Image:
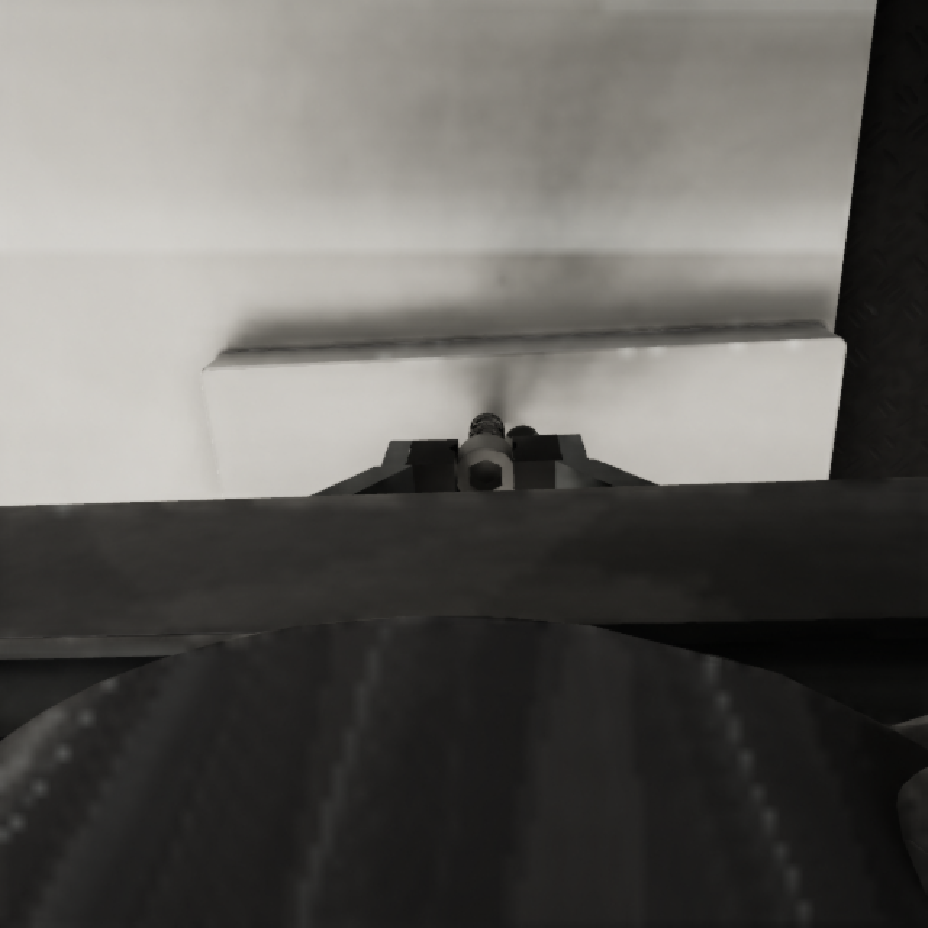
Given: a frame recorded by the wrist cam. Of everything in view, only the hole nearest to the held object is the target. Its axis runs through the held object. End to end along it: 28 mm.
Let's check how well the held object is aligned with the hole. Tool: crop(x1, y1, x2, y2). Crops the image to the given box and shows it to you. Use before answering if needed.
crop(370, 340, 550, 520)
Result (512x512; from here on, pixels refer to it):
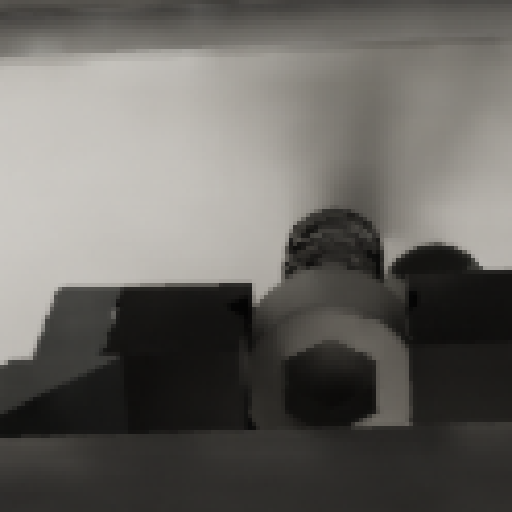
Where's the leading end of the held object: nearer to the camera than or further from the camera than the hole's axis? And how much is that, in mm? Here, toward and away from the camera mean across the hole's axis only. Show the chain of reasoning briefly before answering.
Leading end at (333, 252), hole at (435, 293)
Gap along the axis ≈ 2.1 mm
Pushed straight in, it lands at (333, 244)
Its miss has a component of 58.2 px nearer to the camera
Scale that way ≈ 10.94 px/mm
Offset = 58.2 / 10.94 = 5.3 mm
=> Nearer, 5.3 mm
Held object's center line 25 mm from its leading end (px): (330, 369)
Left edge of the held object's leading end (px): (283, 256)
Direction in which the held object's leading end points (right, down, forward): [0.04, -0.39, 0.92]
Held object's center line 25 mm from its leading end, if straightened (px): (335, 366)
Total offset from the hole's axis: 9.9 mm
